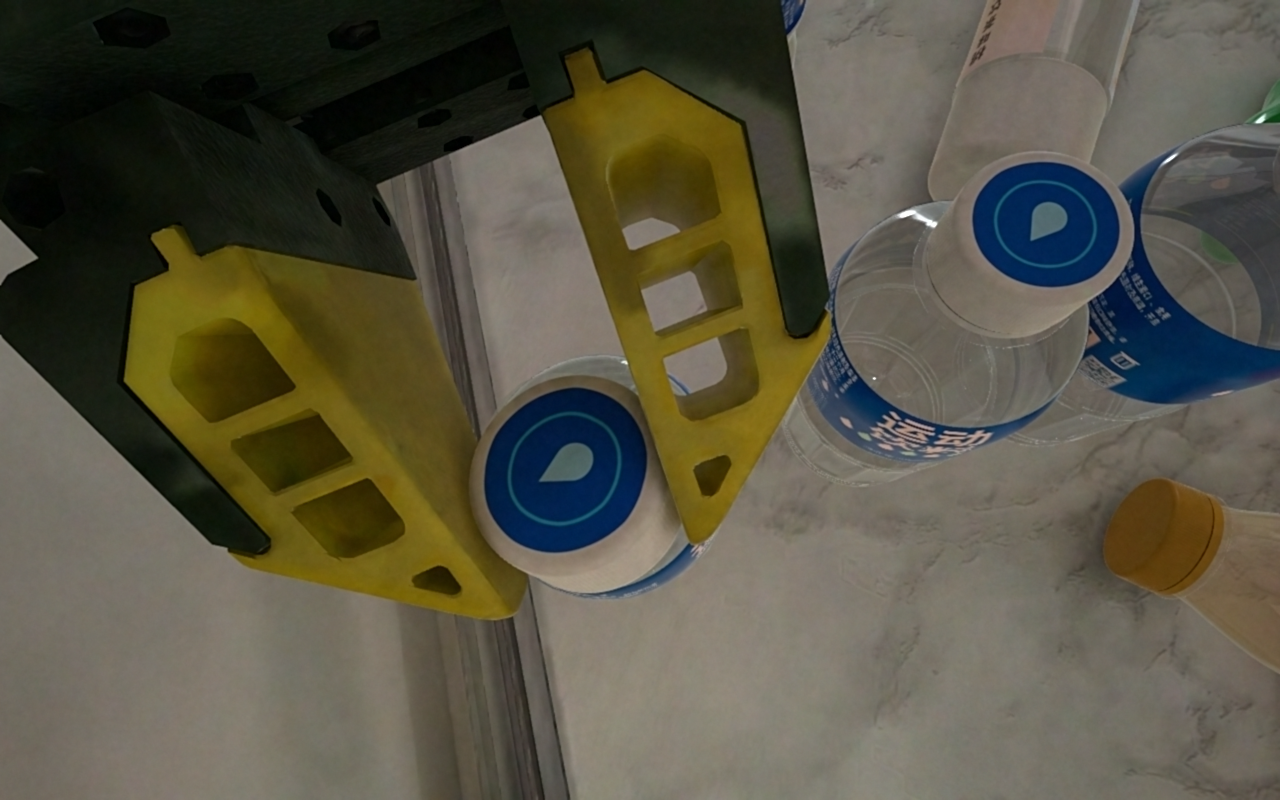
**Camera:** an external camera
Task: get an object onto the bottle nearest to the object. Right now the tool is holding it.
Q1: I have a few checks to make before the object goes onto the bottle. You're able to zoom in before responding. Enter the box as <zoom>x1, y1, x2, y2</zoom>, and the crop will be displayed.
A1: <zoom>410, 330, 850, 770</zoom>
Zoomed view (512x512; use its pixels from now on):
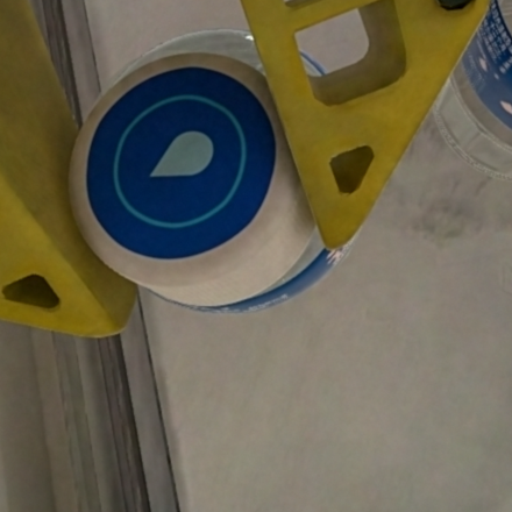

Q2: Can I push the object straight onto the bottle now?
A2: No. Tilt the object's tail end 6° to the right and 11° toward the bottom of the picture, pivoting on its leading end. Shift the object 9.3 mm to the left and 10.7 mm toward the top of the picture. Then guide it straight on.

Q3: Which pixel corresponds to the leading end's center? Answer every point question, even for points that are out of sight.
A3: [213, 192]

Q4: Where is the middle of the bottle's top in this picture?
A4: [167, 129]

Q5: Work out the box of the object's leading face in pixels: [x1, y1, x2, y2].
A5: [110, 91, 322, 305]

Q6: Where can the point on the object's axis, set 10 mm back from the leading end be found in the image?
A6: [192, 171]

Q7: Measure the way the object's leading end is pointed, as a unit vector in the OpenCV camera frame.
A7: [0.22, 0.40, 0.89]

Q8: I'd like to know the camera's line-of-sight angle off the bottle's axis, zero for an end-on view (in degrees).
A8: 17

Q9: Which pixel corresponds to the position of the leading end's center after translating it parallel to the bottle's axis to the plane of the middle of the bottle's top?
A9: [225, 197]

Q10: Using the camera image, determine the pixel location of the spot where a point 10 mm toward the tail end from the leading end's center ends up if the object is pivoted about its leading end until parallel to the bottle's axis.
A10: [198, 186]

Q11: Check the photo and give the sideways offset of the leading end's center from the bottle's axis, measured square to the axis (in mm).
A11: 14.2
